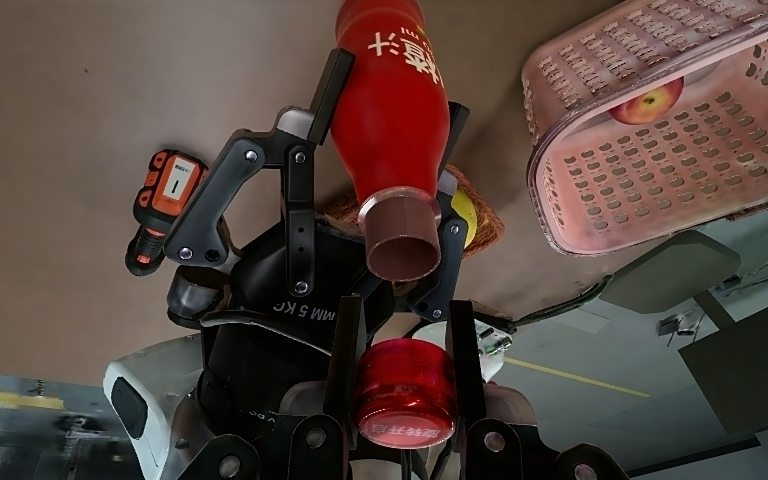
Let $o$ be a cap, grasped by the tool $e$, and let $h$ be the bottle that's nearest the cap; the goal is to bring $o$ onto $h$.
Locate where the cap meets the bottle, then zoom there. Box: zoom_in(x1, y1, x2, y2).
zoom_in(260, 120, 620, 480)
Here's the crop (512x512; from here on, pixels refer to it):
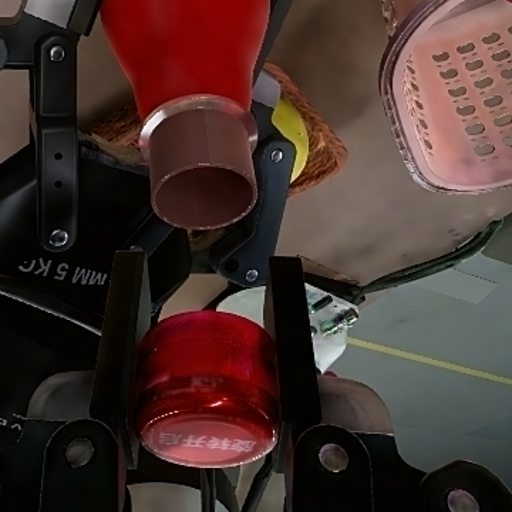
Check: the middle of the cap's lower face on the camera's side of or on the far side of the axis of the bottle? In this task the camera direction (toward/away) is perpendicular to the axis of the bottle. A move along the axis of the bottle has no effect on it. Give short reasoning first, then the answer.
Leading end at [207, 349], bottle at [204, 199]
Gap along the axis ≈ 27.8 mm
Pushed straight on, it lands at [196, 238]
Its miss has a component of 37.7 px away from the camera
Scale that way ≈ 2.55 px/mm
Offset = 37.7 / 2.55 = 14.8 mm
=> Far side
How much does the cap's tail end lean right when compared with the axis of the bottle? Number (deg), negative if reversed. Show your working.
Leading end at [207, 349]
10 mm back along its center line: [207, 394]
If it were straight, that would be at [211, 397]
The difference has a component of 4.1 px left
At about 5.09 px/mm, that's 4.1 / 5.09 = 0.8 mm
Its tail end leans asin(0.8 / 10) = 5° that way, so its leading end points right
=> -5
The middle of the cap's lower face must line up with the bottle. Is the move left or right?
Right
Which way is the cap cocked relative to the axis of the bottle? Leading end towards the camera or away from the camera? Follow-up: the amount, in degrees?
Away, 8 degrees
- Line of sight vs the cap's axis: 59 degrees
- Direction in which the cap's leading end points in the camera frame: [0.04, -0.66, 0.75]
